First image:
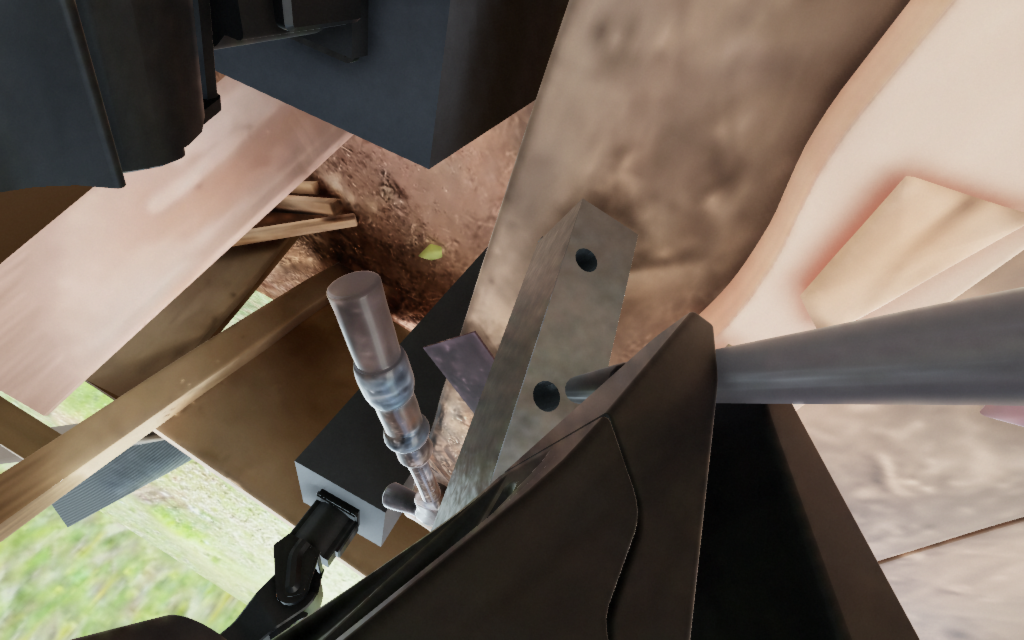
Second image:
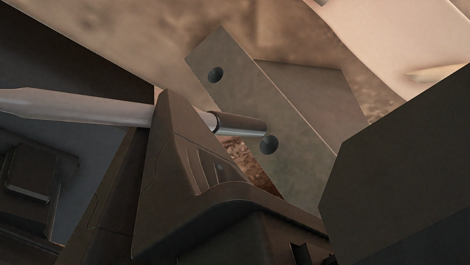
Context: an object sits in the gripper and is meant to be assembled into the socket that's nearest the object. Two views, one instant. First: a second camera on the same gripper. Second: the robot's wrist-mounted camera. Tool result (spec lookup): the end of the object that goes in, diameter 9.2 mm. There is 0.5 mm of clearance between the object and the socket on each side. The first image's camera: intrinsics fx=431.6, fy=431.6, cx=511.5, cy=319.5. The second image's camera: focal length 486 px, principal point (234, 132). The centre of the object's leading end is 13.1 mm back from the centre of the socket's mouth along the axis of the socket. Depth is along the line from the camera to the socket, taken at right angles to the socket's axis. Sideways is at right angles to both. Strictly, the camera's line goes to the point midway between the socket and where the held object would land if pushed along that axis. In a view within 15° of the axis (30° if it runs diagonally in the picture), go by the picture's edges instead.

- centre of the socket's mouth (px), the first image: (546, 396)
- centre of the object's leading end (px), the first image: (576, 389)
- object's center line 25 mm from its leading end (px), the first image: (603, 387)
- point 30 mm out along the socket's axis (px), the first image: (600, 377)
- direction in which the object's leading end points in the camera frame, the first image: [-0.12, 0.18, 0.98]
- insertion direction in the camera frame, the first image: [-0.43, 0.32, 0.85]
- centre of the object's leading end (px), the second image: (260, 128)
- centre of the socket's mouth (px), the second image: (268, 144)
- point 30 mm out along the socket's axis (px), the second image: (239, 119)
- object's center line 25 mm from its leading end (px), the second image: (233, 125)
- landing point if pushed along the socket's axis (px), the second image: (272, 139)
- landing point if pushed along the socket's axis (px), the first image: (555, 396)

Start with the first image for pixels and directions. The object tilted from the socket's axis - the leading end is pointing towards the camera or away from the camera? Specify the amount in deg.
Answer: 20° away

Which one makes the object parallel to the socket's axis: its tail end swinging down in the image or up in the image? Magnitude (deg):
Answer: 3° up

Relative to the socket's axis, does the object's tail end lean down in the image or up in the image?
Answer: down

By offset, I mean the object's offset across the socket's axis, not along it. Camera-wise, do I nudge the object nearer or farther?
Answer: nearer

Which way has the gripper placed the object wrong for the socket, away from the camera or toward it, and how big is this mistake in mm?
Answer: Away from the camera, 3 mm.
